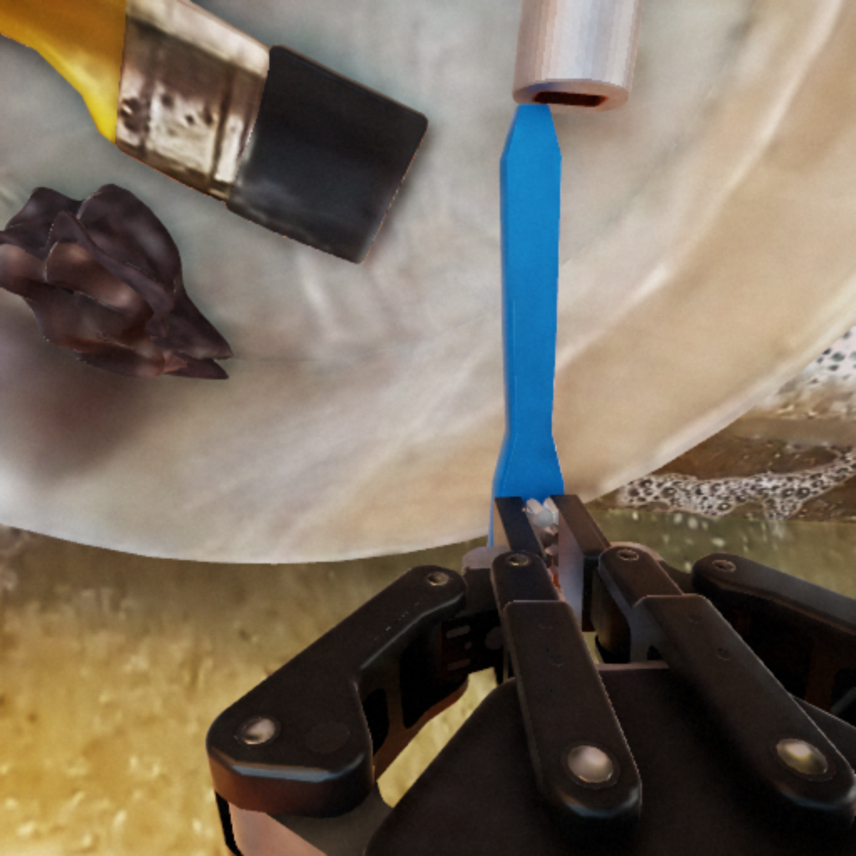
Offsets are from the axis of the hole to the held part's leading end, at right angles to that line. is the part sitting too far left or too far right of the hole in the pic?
too far left
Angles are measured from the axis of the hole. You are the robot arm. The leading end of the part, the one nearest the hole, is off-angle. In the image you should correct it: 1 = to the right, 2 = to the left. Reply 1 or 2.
1
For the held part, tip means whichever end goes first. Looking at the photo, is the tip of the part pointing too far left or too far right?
It's pointing too far left.
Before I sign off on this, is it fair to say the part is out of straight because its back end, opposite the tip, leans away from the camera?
No
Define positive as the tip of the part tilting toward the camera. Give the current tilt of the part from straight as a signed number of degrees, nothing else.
-3
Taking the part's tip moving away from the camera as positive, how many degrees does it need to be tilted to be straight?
-3°
